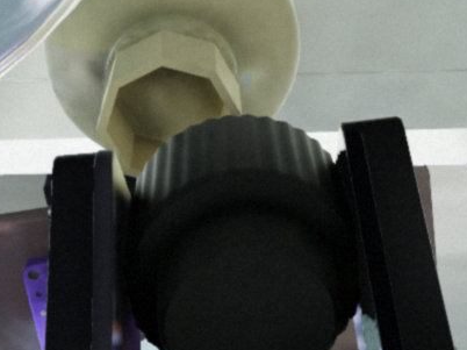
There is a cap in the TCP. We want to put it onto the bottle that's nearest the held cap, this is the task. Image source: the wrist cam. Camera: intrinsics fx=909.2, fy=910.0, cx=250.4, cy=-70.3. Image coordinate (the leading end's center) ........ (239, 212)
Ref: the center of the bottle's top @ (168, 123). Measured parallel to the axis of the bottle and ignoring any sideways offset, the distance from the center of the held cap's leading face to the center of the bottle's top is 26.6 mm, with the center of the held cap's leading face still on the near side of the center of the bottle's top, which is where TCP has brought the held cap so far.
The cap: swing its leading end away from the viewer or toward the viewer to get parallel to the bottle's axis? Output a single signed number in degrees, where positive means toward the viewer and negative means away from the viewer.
2
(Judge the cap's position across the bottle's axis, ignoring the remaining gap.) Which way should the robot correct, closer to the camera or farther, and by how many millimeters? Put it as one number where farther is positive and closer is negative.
+2.3 mm
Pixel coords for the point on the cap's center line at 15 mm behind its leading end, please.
(246, 290)
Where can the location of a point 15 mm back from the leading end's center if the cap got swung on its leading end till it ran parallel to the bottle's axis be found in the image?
(246, 294)
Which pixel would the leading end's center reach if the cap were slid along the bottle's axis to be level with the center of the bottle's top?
(231, 109)
